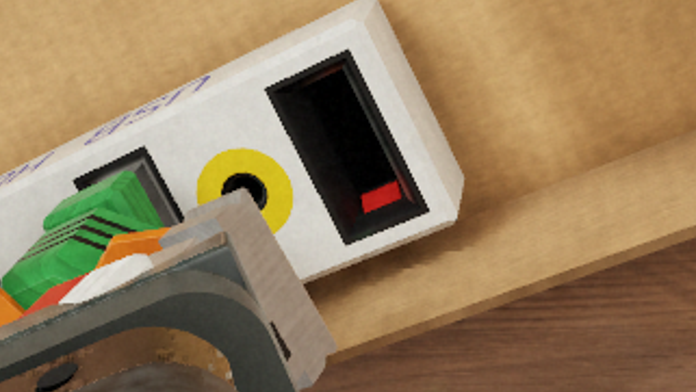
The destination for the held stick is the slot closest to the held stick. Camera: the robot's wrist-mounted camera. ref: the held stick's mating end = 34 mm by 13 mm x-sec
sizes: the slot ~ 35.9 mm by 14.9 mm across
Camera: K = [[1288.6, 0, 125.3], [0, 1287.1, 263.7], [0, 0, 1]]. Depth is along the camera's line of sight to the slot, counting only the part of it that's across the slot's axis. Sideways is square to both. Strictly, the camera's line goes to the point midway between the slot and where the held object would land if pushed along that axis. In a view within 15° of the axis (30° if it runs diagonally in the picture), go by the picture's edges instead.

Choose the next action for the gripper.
Swing the held stick's back end 8° to the right and 11° toward the viewer, pivoting on its leading end. Twist it 2° clockwise, as seen from its back end. Shift the held stick 4 mm to the right. Then slide it straight in.

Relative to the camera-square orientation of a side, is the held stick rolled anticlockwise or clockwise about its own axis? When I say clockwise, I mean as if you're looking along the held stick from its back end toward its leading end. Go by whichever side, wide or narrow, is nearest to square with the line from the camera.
Clockwise

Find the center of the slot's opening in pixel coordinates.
[347, 150]

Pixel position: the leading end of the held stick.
[267, 274]

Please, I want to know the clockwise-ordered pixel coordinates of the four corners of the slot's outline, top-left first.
[274, 92], [344, 59], [419, 207], [349, 236]

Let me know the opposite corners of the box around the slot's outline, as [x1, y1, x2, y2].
[274, 59, 419, 236]

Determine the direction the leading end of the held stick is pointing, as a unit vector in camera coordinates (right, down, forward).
[0.47, -0.46, 0.75]

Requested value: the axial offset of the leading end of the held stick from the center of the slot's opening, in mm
78

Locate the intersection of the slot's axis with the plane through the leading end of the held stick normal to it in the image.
[285, 283]

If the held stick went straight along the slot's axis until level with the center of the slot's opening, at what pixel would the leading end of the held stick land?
[332, 143]
